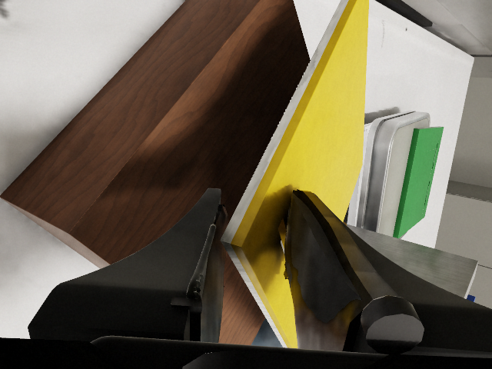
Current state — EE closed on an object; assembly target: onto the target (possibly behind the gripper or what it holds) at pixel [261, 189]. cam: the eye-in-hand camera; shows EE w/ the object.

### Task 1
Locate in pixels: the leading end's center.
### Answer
(315, 184)
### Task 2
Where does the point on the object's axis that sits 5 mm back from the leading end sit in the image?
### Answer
(327, 187)
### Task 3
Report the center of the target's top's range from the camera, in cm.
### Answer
17.9 cm
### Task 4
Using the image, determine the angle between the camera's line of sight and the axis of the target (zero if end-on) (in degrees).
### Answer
58 deg
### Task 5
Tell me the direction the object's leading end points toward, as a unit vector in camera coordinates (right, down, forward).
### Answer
[-0.89, -0.22, 0.40]
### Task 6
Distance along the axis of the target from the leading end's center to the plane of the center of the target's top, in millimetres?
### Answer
23.2 mm
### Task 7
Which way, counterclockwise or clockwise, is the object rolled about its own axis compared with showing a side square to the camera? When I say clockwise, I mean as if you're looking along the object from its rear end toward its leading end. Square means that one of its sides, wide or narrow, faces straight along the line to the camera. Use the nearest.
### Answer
Clockwise
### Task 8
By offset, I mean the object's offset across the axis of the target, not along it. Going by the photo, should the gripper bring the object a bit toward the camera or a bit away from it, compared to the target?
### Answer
A bit toward the camera, 5.7 mm.
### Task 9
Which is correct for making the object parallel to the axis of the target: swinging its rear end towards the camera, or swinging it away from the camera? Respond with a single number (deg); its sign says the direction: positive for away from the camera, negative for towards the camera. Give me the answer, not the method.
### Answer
-11
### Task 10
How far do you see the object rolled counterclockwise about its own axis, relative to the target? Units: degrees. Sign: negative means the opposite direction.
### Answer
0
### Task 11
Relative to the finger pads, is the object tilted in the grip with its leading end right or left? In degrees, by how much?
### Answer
Left, 64 deg
